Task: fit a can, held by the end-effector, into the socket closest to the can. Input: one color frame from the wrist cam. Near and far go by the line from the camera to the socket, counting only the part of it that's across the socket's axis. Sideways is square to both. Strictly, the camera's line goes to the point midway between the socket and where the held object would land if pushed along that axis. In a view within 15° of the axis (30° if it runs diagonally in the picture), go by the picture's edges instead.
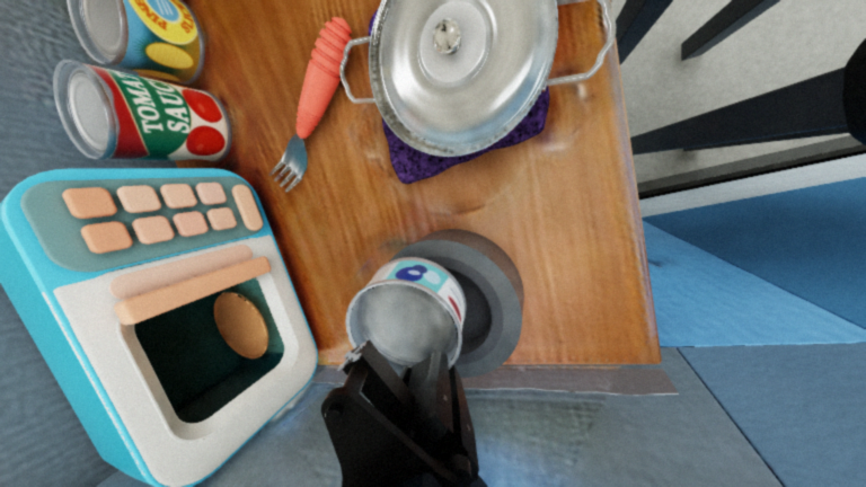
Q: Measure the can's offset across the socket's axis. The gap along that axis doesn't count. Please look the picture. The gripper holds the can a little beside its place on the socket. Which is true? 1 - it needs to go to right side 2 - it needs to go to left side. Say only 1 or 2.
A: 1

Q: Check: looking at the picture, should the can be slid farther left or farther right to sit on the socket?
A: Farther right

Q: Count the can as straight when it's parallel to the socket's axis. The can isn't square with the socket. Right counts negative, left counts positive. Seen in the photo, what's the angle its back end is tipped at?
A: -10°

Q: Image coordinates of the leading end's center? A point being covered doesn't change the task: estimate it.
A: [416, 302]

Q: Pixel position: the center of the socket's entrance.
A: [442, 312]

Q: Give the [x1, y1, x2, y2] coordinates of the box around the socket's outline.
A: [399, 267, 491, 355]

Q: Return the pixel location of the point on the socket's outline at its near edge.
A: [470, 278]

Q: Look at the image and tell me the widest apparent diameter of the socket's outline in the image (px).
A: 99 px

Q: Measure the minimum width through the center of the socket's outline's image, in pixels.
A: 81 px

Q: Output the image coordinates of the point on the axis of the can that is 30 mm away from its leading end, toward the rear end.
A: [402, 332]

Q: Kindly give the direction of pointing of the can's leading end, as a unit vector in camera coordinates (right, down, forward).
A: [0.19, -0.33, 0.92]

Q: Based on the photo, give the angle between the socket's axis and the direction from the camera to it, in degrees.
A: 35°

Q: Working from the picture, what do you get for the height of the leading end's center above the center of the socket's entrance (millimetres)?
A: 14 mm

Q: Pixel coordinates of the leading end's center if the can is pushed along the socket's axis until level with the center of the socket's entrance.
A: [424, 294]
